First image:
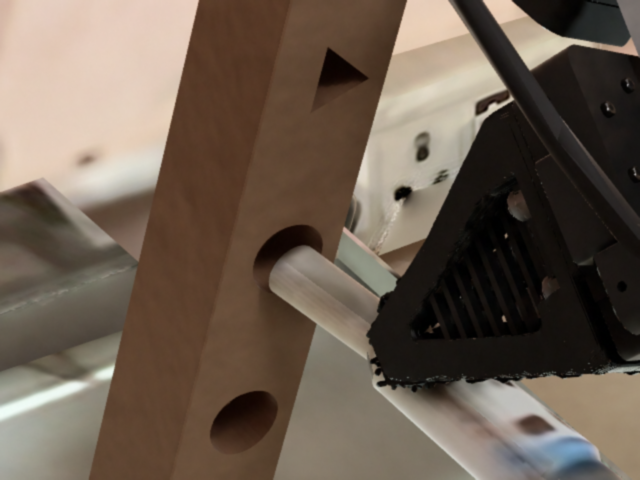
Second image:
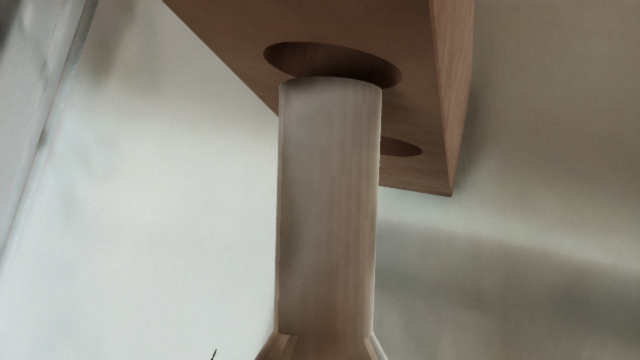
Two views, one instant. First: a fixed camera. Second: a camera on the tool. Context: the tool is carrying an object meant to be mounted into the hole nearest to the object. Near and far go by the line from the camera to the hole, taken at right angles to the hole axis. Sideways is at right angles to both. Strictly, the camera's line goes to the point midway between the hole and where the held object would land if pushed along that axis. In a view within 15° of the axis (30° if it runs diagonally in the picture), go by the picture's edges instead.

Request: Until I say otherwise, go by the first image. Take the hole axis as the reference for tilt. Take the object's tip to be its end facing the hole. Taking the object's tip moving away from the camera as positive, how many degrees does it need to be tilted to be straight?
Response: 7°
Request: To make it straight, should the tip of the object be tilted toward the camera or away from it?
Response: The tip should be tilted 7° away from the camera.
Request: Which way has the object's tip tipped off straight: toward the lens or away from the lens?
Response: Toward the lens, by 7°.
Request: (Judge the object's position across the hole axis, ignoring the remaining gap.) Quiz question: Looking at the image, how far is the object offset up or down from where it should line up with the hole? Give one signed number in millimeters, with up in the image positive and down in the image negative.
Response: -1.5 mm
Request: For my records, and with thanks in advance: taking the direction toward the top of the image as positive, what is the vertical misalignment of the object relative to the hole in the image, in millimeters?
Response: -1.5 mm
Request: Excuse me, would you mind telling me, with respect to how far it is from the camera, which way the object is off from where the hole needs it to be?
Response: Too far from the camera
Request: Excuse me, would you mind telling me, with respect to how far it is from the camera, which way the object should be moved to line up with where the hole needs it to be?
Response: Nearer the camera
